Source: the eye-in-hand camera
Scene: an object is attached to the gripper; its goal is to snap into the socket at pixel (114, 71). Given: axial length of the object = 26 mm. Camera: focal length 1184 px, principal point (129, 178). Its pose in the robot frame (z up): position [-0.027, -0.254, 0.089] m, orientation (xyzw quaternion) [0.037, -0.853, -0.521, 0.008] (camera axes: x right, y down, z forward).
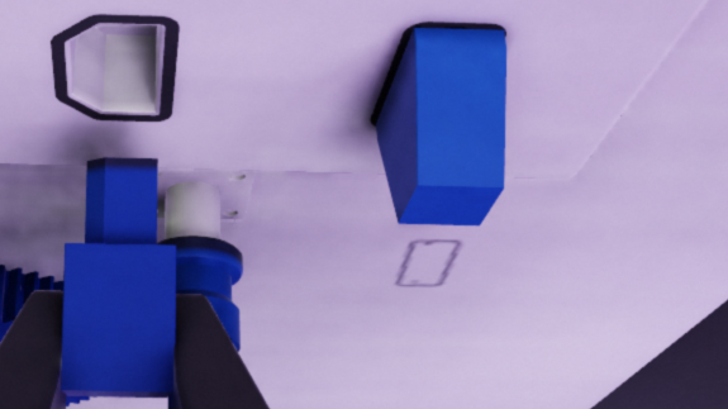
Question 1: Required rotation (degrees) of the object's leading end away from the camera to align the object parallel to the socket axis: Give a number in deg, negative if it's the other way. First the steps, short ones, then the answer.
If it were straight, the object would be seen about 63° from end-on
It's seen about 78° from end-on
Its tail end leans 78 - 63 = 15° away from the camera, so its leading end points toward the camera
Answer: 15
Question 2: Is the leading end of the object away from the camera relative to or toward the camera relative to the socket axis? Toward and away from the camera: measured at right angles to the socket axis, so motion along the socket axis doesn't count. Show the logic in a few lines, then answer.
Leading end at (121, 173), socket at (114, 71)
Gap along the axis ≈ 8.4 mm
Pushed straight in, it lands at (123, 113)
Its miss has a component of 41.6 px away from the camera
Scale that way ≈ 4.37 px/mm
Offset = 41.6 / 4.37 = 9.5 mm
Answer: Away
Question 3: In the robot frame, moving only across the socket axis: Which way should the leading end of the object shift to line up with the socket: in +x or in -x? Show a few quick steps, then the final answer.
Move right ≈ -1.3 mm, along [-1.00, -0.05, 0.00]
Move away from the camera ≈ -9.5 mm, along [-0.05, 1.00, 0.00]
x: -1.3 × -1.0 + -9.5 × -0.05 = 1.8 mm
Answer: +x
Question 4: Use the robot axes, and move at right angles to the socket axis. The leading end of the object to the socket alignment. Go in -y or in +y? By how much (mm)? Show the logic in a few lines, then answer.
Move right ≈ -1.3 mm, along [-1.00, -0.05, 0.00]
Move away from the camera ≈ -9.5 mm, along [-0.05, 1.00, 0.00]
y: -1.3 × -0.05 + -9.5 × 1.0 = -9.4 mm
Answer: 9.4 mm -y
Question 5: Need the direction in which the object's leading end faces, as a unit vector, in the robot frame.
[0.02, -0.26, -0.97]
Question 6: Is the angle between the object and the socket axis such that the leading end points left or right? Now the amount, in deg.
1 degree left
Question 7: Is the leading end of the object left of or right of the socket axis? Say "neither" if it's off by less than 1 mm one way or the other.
Right
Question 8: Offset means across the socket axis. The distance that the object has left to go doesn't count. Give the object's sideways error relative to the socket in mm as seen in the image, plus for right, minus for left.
+1.3 mm
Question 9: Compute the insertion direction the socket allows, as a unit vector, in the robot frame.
[0.00, 0.00, -1.00]
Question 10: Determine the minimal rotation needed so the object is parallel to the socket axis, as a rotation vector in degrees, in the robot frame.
[15, 1, 0]
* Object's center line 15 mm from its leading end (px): (119, 298)
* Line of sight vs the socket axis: 58 degrees
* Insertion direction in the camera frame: [0.03, -0.89, 0.46]
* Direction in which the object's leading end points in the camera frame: [0.02, -0.98, 0.21]
